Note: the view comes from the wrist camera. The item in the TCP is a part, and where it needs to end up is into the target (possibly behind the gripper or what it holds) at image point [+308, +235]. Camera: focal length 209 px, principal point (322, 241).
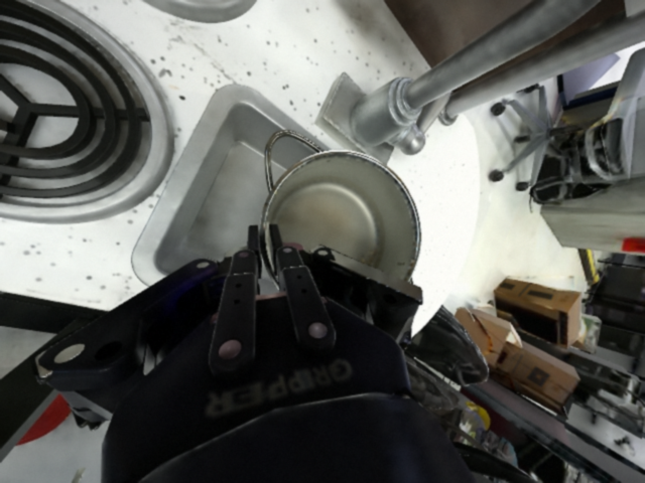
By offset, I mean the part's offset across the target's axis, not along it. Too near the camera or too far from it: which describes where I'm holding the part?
Too far from it.

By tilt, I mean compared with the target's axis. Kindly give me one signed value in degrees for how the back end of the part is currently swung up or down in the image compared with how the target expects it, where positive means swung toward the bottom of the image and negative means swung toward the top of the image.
-5°

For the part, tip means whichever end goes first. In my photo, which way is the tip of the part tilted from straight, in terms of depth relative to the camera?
Away from the camera

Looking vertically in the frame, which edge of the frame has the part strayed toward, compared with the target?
The top edge

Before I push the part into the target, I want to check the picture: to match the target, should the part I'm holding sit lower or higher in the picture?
lower

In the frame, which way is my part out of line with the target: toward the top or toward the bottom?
top
